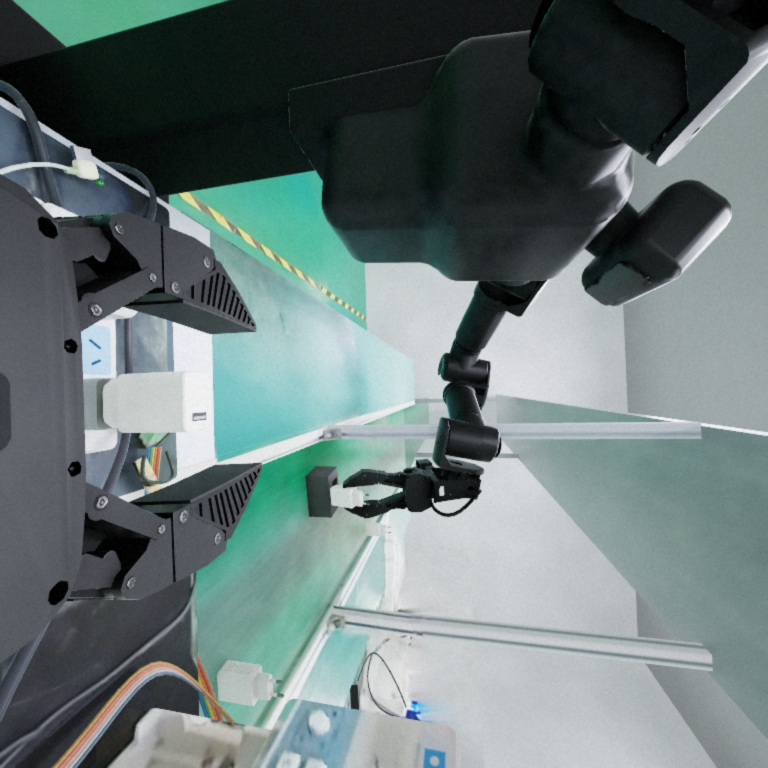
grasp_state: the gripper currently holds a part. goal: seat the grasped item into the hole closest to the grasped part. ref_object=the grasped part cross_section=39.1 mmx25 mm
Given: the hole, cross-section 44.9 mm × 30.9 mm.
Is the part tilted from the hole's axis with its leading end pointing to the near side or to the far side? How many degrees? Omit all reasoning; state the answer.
16° to the far side

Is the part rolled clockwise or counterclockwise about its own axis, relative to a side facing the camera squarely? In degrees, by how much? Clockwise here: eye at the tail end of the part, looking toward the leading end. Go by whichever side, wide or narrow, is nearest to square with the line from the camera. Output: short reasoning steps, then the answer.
Across its leading end, its midline runs from (333, 485) to (334, 503)
Square to the camera, that would run from (335, 485) to (332, 504)
So it's rolled about 25° counterclockwise
So: 25° counterclockwise

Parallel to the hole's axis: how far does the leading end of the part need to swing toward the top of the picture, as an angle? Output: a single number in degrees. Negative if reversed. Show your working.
Leading end at (333, 494)
50 mm back along its center line: (353, 497)
If it were straight, that would be at (356, 495)
The difference has a component of 2.0 px toward the bottom of the picture
At about 0.5 px/mm, that's 2.0 / 0.5 = 4.0 mm
Its tail end leans asin(4.0 / 50) = 5° that way, so its leading end points toward the top of the picture
So: -5

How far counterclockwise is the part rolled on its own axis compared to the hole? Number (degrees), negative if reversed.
-4
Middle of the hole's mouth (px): (335, 488)
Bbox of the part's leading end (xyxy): [329, 484, 338, 506]
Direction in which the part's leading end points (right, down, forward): [-0.88, 0.04, 0.48]
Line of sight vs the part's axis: 54°
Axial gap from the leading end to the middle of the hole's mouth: 8.2 mm
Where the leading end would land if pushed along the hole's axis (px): (330, 494)
